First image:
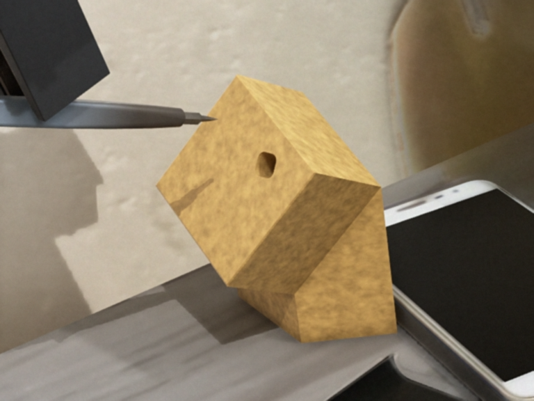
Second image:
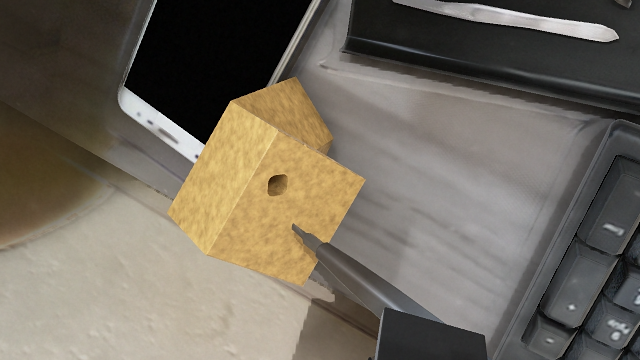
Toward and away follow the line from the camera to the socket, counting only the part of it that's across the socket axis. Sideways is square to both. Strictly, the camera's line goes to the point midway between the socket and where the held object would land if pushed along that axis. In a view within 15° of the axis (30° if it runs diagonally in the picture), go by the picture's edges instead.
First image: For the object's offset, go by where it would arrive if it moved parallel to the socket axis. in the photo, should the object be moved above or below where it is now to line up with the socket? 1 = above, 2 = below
2
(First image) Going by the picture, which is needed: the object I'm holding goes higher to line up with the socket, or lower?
lower
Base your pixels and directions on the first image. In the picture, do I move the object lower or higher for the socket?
Move it lower in the picture.
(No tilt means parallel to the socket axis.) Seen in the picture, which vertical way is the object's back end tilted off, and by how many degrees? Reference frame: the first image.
Down, 9°
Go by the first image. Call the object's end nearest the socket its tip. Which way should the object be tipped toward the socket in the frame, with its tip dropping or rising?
dropping
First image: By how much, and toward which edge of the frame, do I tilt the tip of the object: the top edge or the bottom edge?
9° toward the bottom edge
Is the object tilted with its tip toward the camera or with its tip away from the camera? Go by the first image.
It's tilted 8° with its tip toward the camera.
